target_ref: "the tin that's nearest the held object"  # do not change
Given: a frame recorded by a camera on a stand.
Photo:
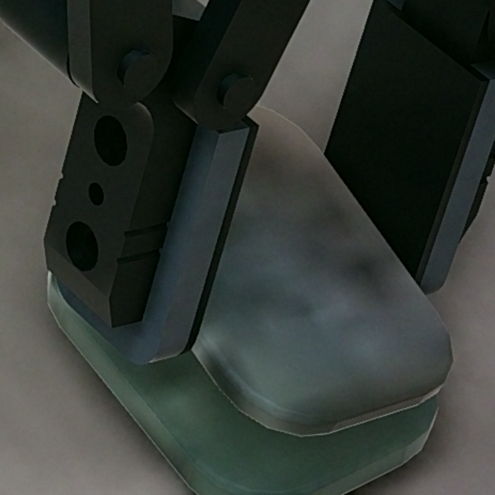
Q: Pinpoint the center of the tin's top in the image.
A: [246, 329]
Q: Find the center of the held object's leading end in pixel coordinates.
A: [262, 270]
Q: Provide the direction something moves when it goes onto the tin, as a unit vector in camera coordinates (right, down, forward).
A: [-0.15, 0.67, 0.73]
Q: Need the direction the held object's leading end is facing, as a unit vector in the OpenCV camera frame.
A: [-0.40, 0.65, 0.64]
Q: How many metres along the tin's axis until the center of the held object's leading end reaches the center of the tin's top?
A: 0.0130 m
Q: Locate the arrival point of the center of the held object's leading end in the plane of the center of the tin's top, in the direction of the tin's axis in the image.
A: [246, 333]
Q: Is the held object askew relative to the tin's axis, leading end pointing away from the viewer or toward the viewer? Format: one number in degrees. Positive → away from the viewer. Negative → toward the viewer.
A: -6
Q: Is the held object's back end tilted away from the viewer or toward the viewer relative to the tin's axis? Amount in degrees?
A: 6° away
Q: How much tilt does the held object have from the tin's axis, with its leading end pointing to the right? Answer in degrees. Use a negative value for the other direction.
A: -14
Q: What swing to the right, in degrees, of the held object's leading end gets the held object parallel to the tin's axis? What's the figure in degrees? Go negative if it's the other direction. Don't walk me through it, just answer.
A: 14
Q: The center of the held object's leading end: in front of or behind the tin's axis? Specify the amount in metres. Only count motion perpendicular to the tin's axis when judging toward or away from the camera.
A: 0.0007 m in front
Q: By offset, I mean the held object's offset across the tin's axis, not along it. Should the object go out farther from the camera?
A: Yes
